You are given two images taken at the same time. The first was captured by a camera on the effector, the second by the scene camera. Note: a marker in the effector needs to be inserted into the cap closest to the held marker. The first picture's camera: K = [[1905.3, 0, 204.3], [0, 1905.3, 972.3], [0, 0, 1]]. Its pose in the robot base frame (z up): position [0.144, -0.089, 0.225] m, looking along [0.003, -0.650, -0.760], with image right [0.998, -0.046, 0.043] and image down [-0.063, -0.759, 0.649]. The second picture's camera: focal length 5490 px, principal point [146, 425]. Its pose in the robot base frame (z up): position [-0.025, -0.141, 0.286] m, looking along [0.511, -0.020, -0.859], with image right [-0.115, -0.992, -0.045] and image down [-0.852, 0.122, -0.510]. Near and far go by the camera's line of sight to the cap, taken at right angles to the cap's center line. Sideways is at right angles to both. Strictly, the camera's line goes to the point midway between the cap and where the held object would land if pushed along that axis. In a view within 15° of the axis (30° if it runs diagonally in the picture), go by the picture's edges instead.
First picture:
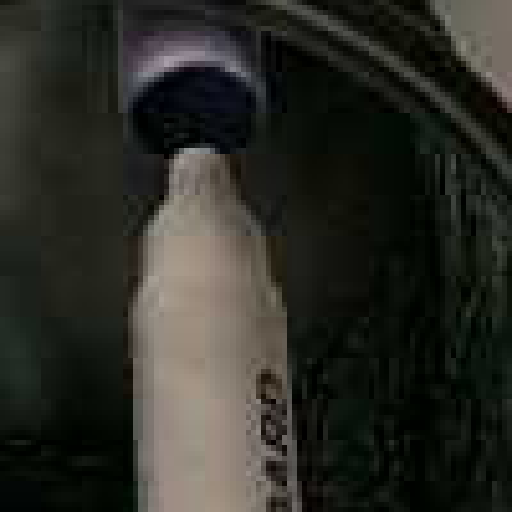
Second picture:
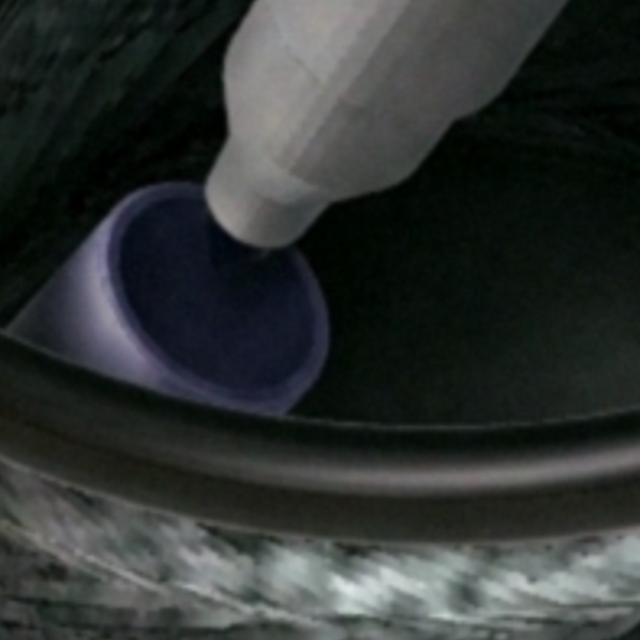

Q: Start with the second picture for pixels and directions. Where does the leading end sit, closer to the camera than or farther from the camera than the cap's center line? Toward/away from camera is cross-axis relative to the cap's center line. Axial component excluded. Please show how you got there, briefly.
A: The second picture: leading end at [219, 255], cap at [217, 292]
The first picture: leading end at [196, 132], cap at [194, 118]
Let g be the gap along the axis, d the offset away from the second picture's camera, and s the offset to the right in the second picture
s ≈ -1.4 mm
In the second picture it looks 1.7 mm out along the axis: 0.71 g + 0.7 d = 1.7
In the first picture it looks 0.1 mm across the axis (right is positive): 0.72 d - 0.69 s = 0.1
Solving: g = 3.6 mm, d = -1.2 mm
Answer: Closer

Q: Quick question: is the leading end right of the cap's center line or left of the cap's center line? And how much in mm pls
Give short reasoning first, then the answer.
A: Leading end at [219, 255], cap at [217, 292]
Gap along the axis ≈ 3.5 mm
Pushed straight in, it lands at [190, 286]
Its miss has a component of 23.8 px left
Scale that way ≈ 16.74 px/mm
Offset = 23.8 / 16.74 = 1.4 mm
Answer: Left, 1.4 mm

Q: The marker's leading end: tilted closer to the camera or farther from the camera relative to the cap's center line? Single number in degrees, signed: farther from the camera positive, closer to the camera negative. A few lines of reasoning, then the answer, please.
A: If it were straight, the marker would be seen about 46° from end-on
It's seen about 40° from end-on
Its tail end leans 46 - 40 = 6° closer to the camera, so its leading end points farther from the camera
Answer: 6

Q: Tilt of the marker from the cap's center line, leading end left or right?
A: Right

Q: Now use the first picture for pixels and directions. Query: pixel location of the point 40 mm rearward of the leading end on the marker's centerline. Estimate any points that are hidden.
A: [213, 419]

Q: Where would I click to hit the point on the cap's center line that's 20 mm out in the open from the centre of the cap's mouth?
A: [205, 273]

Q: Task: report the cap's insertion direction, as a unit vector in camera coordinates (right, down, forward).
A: [-0.06, -0.95, 0.30]

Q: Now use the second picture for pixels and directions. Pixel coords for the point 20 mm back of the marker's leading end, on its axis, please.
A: [348, 68]

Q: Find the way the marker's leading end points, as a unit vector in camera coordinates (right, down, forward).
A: [-0.35, 0.50, 0.79]

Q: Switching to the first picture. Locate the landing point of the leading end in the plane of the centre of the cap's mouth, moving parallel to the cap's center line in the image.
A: [194, 105]
